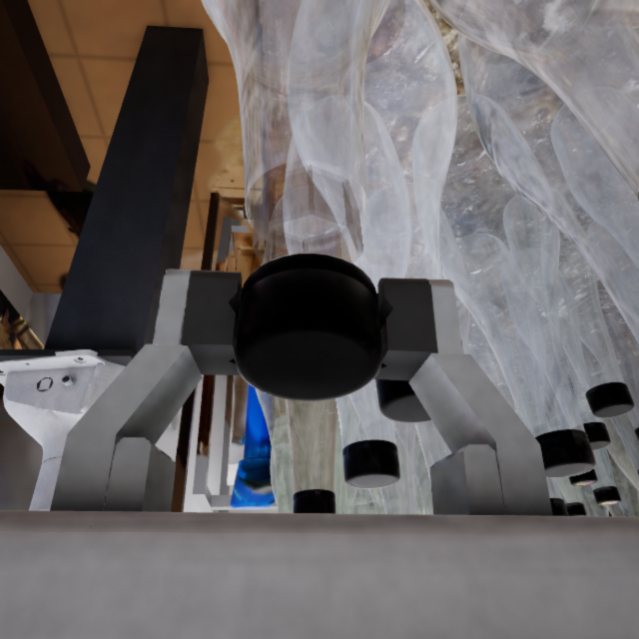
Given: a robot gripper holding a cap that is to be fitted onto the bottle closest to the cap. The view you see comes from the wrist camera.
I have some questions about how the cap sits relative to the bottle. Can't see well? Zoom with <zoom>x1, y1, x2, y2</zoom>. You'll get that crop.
<zoom>160, 190, 430, 460</zoom>
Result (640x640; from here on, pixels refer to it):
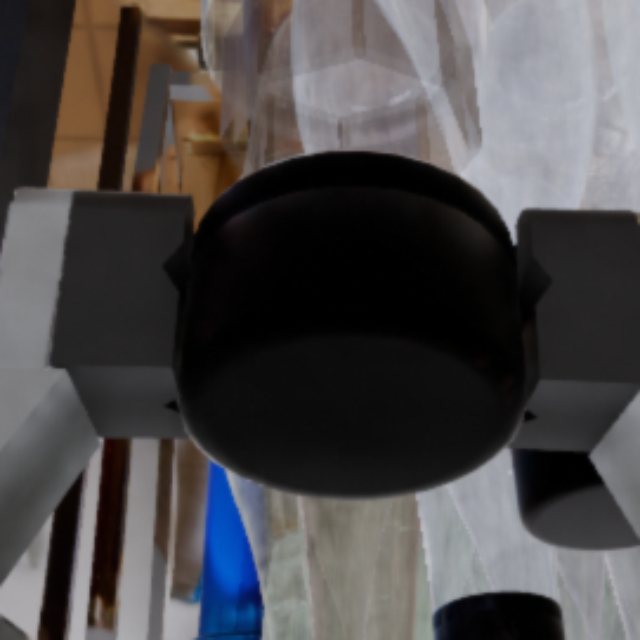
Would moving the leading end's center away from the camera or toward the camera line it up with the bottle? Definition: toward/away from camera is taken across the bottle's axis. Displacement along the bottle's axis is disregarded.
Toward
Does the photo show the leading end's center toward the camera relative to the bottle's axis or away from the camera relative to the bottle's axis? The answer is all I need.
Away
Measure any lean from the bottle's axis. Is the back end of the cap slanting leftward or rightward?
It slants leftward.
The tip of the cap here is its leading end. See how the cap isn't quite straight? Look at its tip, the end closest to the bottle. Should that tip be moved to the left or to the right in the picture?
Left
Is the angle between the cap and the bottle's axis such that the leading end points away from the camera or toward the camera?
Away
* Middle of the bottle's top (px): (352, 144)
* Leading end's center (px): (353, 263)
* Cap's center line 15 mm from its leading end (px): (352, 396)
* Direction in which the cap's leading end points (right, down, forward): [-0.01, -0.79, 0.62]
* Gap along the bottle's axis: 9.5 mm
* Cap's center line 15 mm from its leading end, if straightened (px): (357, 403)
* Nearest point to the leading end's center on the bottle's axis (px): (354, 223)
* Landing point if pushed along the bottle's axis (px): (350, 185)
